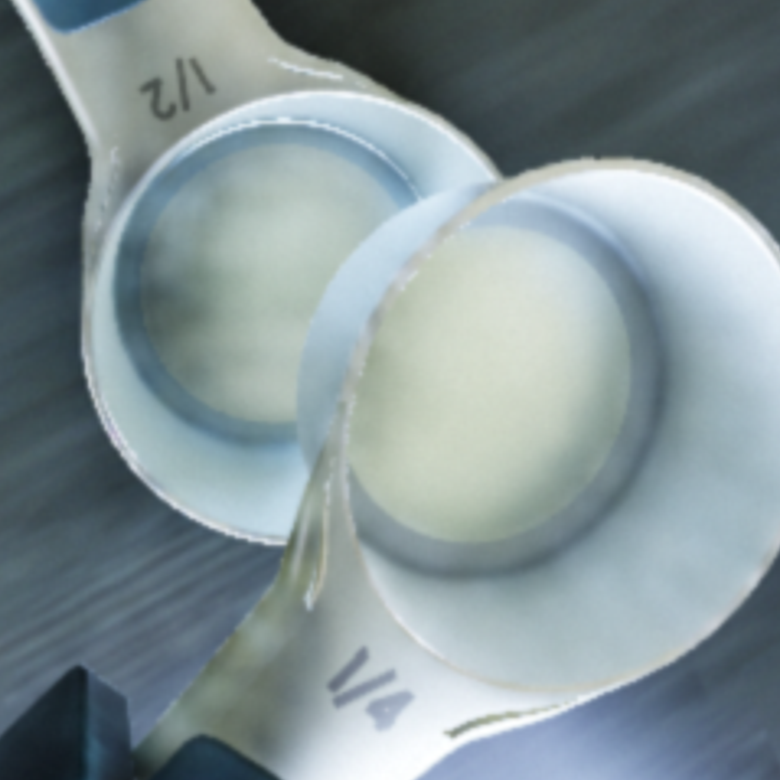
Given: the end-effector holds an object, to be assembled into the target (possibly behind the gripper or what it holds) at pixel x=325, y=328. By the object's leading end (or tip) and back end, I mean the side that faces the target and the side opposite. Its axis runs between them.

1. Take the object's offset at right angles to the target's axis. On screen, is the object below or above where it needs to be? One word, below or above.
below
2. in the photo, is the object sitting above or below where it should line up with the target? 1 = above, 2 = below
2
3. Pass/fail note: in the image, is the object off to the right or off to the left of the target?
Off to the right
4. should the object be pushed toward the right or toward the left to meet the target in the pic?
toward the left
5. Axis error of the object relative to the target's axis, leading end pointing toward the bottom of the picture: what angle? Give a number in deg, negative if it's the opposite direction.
+4
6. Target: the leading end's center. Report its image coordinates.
(488, 387)
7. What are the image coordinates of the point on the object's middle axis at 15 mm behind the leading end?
(546, 415)
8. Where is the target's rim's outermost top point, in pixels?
(325, 93)
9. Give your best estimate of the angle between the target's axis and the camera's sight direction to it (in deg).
19°
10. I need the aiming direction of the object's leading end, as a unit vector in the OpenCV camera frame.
[-0.29, -0.16, 0.95]
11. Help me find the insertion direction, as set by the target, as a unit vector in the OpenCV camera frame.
[-0.23, -0.22, 0.95]
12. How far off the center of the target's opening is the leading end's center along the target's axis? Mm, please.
25.9 mm
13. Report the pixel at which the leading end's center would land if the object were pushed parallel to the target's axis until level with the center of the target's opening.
(423, 340)
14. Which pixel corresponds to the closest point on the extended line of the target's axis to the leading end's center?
(372, 373)
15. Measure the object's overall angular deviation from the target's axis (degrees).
5°
